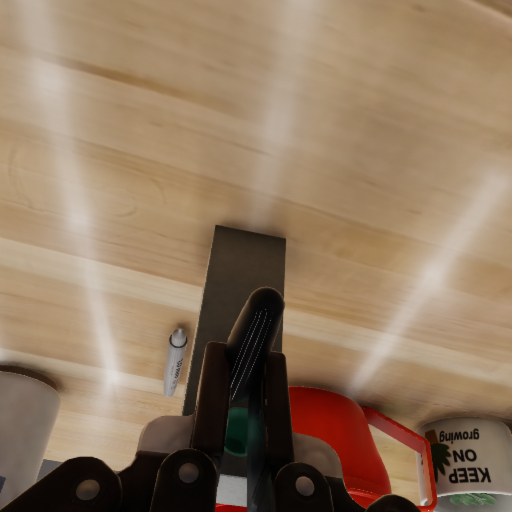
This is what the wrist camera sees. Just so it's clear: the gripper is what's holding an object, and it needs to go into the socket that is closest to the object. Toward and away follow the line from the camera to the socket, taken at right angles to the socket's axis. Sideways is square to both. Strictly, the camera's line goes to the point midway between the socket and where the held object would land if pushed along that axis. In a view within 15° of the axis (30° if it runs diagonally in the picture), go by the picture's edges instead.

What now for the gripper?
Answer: Move the object 9 mm to the right and 3 mm toward the viewer. Then push it straight in.
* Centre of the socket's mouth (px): (241, 430)
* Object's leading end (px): (233, 384)
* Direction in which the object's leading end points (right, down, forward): [-0.21, 0.62, 0.75]
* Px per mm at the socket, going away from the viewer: 2.9
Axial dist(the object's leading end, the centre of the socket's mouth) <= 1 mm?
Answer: No
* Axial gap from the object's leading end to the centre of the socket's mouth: 21 mm
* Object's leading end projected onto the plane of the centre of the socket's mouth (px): (222, 409)
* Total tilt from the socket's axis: 0 deg
